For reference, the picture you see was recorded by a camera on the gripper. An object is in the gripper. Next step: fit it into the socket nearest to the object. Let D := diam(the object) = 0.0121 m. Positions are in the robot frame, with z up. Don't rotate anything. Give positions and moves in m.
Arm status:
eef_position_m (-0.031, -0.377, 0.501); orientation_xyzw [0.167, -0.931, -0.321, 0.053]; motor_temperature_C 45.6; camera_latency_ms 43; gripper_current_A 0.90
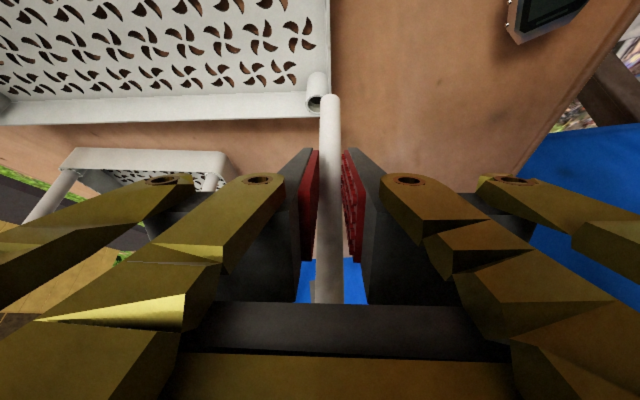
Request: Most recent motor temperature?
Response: 45.6 C

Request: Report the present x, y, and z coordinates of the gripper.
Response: (-0.031, -0.377, 0.501)

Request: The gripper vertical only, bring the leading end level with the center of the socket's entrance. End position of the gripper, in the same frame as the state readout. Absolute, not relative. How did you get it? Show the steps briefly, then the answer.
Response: Now at (-0.031, -0.377, 0.501)
Move by (0.000, 0.000, -0.008)
x: -0.031 + 0.000 = -0.031
y: -0.377 + 0.000 = -0.377
z: 0.501 - 0.008 = 0.493
Answer: (-0.031, -0.377, 0.493)
